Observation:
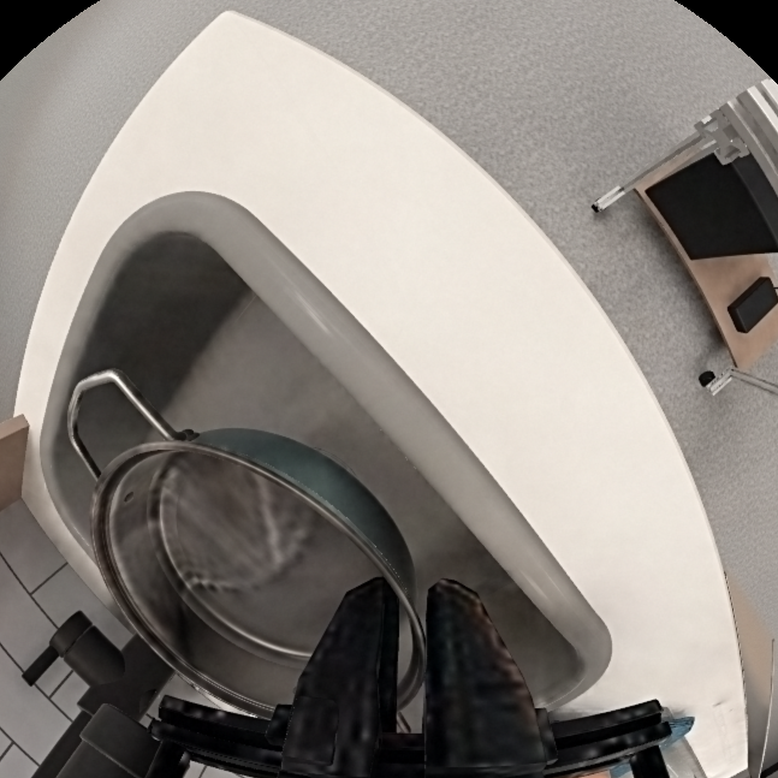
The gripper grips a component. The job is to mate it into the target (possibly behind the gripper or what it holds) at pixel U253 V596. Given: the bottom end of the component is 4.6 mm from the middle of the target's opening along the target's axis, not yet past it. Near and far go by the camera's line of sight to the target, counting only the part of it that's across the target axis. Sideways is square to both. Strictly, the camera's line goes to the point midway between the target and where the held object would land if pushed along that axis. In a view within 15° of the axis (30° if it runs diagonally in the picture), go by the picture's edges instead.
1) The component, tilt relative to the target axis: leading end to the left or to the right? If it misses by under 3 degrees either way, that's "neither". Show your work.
Leading end at (272, 562)
20 mm back along its center line: (242, 606)
If it were straight, that would be at (242, 606)
The difference has a component of 0.5 px to the right
At about 3.74 px/mm, that's 0.5 / 3.74 = 0.1 mm
Its rear end leans asin(0.1 / 20) = 0° that way
Final answer: neither
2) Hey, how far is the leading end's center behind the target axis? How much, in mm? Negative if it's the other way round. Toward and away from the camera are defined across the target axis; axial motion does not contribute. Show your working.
Leading end at (272, 562), target at (253, 596)
Gap along the axis ≈ 4.6 mm
Pushed straight in, it lands at (279, 553)
Its miss has a component of 49.5 px toward the viewer
Scale that way ≈ 1.81 px/mm
Offset = 49.5 / 1.81 = 27.3 mm
Final answer: -27.3
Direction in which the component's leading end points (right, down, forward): [0.18, -0.38, 0.91]
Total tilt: 1 degree
